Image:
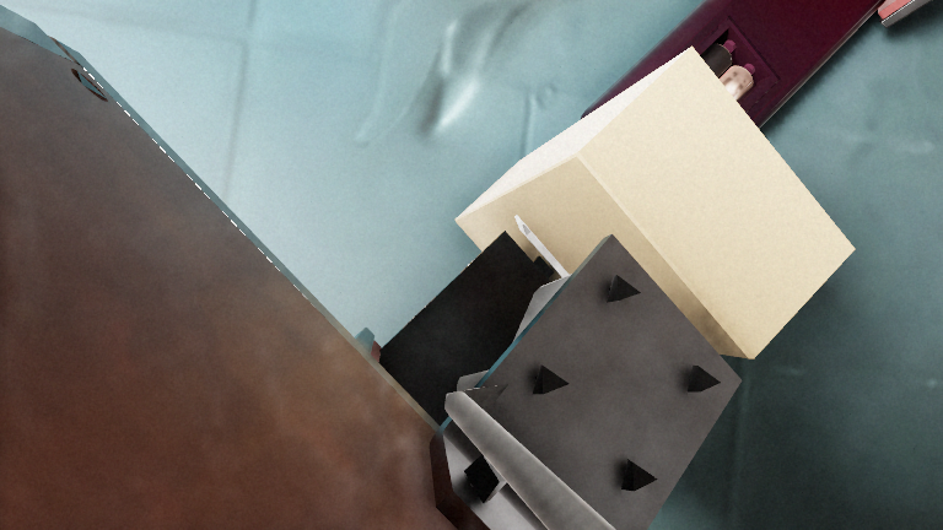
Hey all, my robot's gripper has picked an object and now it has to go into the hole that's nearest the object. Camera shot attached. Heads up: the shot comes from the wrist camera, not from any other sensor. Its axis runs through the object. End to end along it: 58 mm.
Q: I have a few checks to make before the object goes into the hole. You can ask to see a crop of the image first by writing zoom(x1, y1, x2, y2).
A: zoom(350, 150, 630, 430)
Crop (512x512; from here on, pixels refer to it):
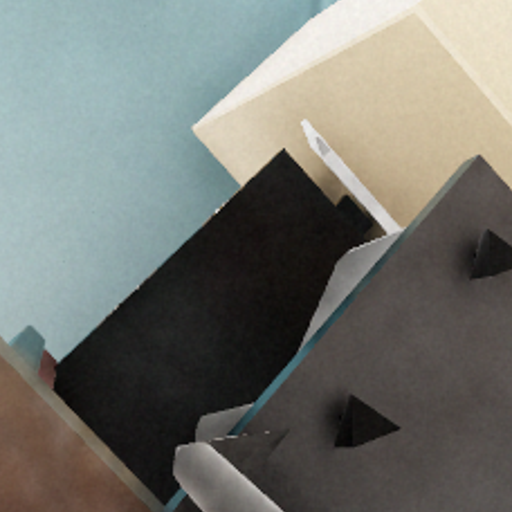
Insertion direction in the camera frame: [0.72, -0.67, 0.19]
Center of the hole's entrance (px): (382, 218)
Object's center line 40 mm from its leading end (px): (162, 405)

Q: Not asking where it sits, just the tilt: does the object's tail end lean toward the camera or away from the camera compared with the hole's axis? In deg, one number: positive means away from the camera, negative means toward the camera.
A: -4

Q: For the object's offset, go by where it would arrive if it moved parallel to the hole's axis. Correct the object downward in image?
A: Yes
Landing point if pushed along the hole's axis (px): (364, 203)
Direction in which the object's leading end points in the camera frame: [0.70, -0.67, 0.25]

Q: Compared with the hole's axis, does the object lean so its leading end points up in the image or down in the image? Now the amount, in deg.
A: Up, 1 degree
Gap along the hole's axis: 1.3 mm
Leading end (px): (358, 209)
